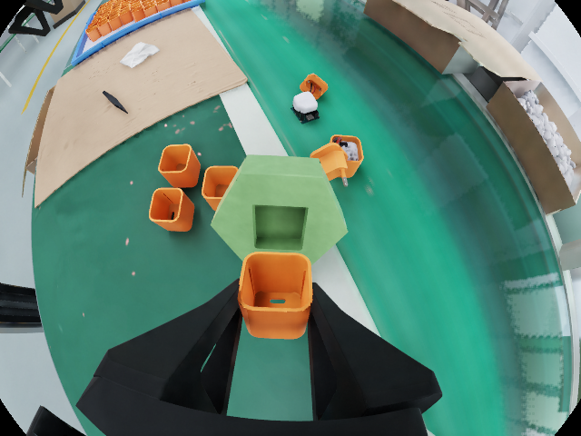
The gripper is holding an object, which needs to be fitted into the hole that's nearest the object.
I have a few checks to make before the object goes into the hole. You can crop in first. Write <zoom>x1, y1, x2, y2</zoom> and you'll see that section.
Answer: <zoom>160, 190, 340, 370</zoom>
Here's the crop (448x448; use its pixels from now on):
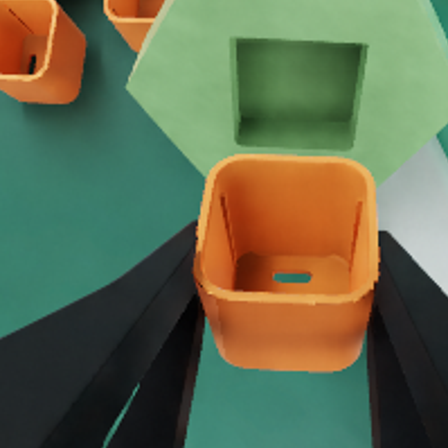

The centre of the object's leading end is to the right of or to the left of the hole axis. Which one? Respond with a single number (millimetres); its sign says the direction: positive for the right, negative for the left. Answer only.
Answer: 0.5

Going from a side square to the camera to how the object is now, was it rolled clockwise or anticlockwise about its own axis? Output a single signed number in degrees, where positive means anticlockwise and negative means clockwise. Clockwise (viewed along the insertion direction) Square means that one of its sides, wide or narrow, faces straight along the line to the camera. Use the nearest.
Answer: 3

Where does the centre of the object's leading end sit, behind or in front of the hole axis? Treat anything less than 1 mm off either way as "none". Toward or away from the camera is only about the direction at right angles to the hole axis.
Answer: behind

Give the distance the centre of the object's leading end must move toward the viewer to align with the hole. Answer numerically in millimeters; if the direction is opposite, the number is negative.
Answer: 1.8

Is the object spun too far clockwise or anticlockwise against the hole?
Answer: anticlockwise

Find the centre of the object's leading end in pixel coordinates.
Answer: (293, 207)

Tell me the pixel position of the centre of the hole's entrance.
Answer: (296, 98)

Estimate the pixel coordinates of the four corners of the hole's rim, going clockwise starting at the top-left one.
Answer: (229, 36), (368, 43), (353, 151), (234, 145)

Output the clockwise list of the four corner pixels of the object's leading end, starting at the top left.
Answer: (226, 151), (358, 155), (348, 252), (239, 248)

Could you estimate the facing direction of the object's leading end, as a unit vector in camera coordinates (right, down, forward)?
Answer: [0.01, -0.64, 0.77]

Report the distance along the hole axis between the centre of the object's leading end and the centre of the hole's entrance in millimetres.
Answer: 33.8 mm

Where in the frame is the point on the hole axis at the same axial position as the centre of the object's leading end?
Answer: (290, 202)

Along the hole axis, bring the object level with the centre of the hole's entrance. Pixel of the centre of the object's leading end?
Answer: (297, 104)
